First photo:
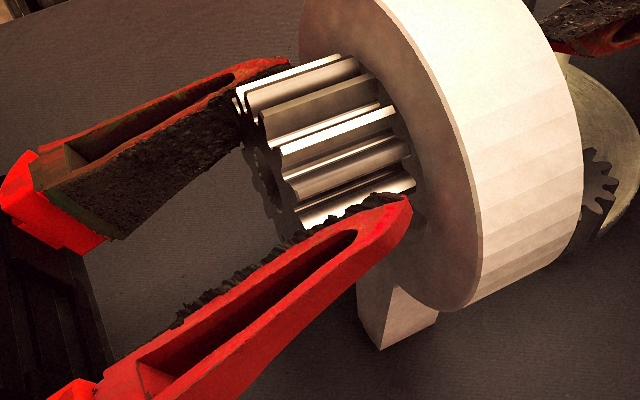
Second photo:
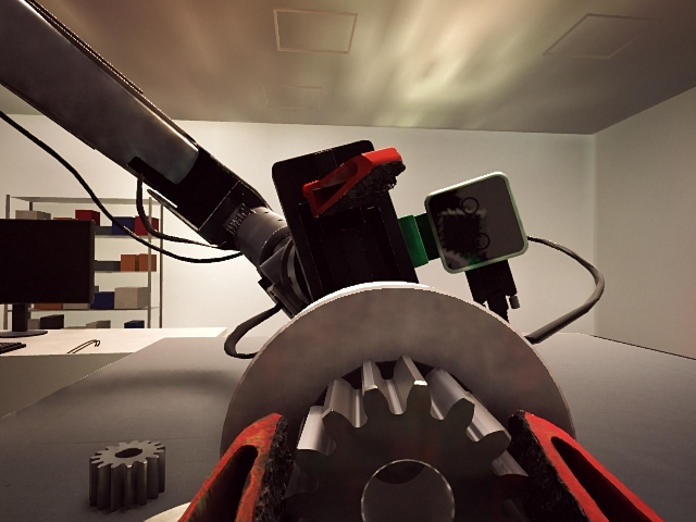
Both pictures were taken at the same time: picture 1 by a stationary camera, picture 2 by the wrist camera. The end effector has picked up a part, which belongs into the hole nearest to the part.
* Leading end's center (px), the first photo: (367, 141)
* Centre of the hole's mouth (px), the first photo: (371, 154)
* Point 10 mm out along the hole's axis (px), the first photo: (334, 169)
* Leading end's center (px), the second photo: (394, 449)
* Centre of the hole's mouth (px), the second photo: (398, 464)
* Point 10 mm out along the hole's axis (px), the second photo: (402, 485)
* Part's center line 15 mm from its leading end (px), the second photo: (401, 479)
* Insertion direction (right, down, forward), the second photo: [0.02, 0.02, 1.00]
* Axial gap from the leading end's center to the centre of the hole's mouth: 1 mm
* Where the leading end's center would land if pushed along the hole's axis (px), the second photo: (394, 447)
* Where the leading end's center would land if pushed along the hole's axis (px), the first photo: (370, 140)

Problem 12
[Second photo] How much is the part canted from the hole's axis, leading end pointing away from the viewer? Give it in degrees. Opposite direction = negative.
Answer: 1

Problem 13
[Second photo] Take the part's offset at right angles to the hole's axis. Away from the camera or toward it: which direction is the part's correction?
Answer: Away from the camera.

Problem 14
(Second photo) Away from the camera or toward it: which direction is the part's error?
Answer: Toward the camera.

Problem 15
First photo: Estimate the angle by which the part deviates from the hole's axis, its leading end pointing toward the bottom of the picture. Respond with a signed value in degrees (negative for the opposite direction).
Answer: 1
